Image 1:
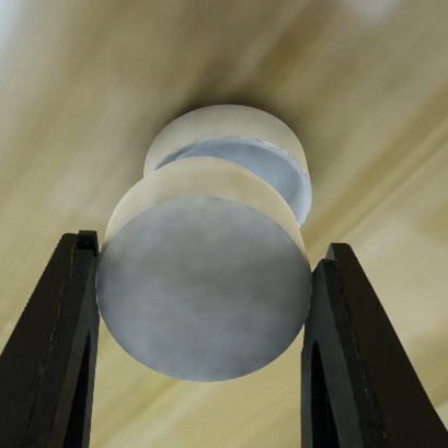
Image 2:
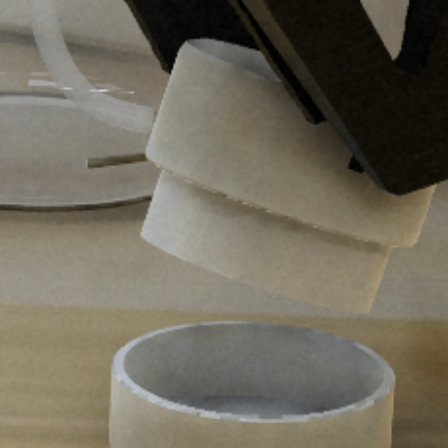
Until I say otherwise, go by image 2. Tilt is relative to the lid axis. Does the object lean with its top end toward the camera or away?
away

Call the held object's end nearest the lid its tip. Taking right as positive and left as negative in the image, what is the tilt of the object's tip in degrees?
-15.6°

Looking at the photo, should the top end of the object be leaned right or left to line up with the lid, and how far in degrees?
Left, 15.6°

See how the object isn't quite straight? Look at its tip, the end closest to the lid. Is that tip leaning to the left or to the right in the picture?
Left

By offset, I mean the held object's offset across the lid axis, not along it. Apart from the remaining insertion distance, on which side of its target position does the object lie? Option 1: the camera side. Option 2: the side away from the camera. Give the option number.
2

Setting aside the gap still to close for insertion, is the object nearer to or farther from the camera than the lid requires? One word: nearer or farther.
farther
